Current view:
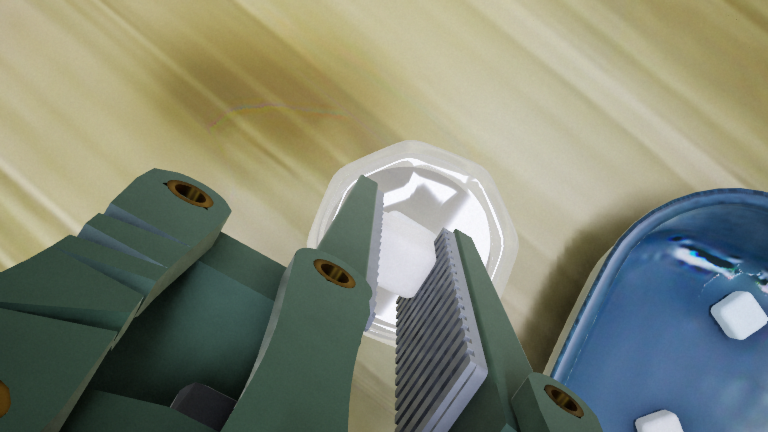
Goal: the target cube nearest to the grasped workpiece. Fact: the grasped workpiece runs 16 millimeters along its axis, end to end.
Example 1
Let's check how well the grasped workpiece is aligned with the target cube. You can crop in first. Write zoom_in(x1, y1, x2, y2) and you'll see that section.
zoom_in(310, 180, 470, 340)
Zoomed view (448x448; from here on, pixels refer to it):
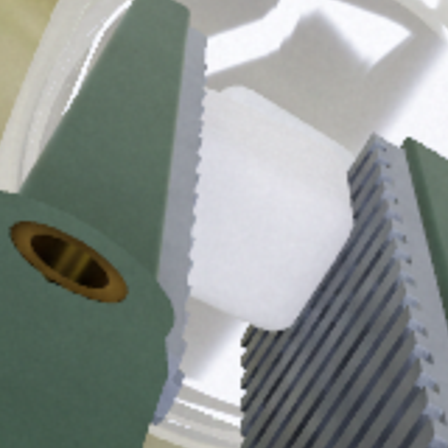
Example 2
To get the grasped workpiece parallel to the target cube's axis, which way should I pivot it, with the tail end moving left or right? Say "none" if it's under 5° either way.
none
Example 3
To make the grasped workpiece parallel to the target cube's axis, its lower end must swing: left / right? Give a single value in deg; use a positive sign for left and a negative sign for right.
1
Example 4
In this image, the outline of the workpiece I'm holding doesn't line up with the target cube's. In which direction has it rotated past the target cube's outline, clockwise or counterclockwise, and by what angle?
Counterclockwise, 5°.
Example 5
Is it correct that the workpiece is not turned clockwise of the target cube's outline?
Yes
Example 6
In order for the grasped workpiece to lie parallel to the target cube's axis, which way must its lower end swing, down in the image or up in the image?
down
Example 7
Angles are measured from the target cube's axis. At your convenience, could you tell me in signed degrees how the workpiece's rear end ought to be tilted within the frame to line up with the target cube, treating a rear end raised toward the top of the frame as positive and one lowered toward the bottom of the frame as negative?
+21°
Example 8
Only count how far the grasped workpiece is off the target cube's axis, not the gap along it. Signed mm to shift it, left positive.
-2 mm
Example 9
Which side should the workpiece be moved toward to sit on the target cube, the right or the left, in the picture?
right
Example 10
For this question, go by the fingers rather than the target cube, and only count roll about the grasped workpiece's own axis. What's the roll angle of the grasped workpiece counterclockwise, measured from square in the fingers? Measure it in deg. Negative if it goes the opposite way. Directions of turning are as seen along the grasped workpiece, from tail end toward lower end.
3
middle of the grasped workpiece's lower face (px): (238, 173)
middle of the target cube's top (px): (255, 185)
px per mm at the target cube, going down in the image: 10.1
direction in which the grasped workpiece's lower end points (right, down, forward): [0.03, -0.29, 0.96]
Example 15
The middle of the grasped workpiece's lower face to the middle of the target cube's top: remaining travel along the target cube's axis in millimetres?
Can't tell exactly from nearly end-on: probably 19 to 40 mm. A look from the side would settle it.
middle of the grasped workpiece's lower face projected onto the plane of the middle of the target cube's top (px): (236, 182)
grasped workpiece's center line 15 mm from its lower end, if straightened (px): (240, 167)
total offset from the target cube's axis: 2 mm
